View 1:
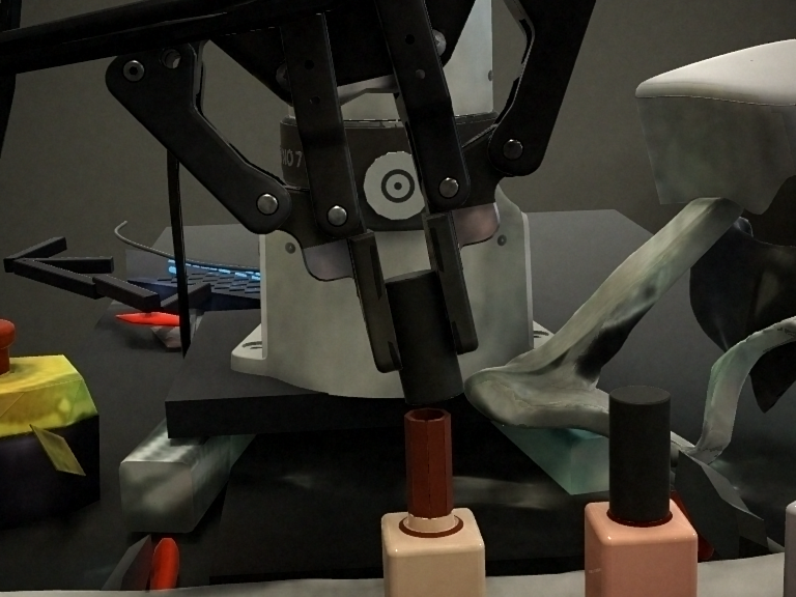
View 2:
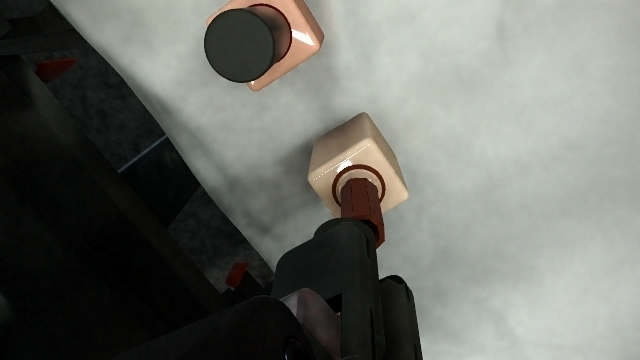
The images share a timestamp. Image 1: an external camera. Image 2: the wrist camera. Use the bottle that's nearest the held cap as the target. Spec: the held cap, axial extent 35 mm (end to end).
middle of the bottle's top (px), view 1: [427, 414]
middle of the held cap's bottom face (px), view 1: [435, 396]
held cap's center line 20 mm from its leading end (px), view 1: [419, 327]
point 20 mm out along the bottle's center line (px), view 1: [424, 344]
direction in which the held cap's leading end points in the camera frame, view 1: [0.22, 0.97, 0.11]
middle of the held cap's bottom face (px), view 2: [343, 241]
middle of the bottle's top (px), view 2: [362, 234]
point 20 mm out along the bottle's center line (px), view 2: [366, 274]
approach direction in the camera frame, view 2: [0.04, -0.37, 0.93]
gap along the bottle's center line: 3.8 mm
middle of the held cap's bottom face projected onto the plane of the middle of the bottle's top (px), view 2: [343, 234]
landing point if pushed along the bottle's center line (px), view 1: [435, 409]
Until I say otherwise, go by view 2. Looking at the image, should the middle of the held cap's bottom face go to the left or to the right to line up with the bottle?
right
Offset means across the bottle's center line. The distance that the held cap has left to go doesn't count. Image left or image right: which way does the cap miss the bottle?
Image left
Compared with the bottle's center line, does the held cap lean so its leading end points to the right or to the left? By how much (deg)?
0.8° right
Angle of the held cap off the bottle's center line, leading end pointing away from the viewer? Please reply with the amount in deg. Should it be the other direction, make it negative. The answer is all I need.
-12.3
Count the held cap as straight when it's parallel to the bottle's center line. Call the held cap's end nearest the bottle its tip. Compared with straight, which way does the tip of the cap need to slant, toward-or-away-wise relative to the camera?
Away from the camera
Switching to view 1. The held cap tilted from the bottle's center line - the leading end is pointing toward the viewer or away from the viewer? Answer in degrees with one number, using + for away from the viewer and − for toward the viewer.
-5.8
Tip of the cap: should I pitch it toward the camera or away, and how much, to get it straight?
Away, 5.8°
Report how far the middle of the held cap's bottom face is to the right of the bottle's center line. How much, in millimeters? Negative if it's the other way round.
+2.4
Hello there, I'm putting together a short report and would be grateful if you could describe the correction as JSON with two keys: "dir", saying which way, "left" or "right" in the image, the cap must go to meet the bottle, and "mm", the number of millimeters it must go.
{"dir": "left", "mm": 2.4}
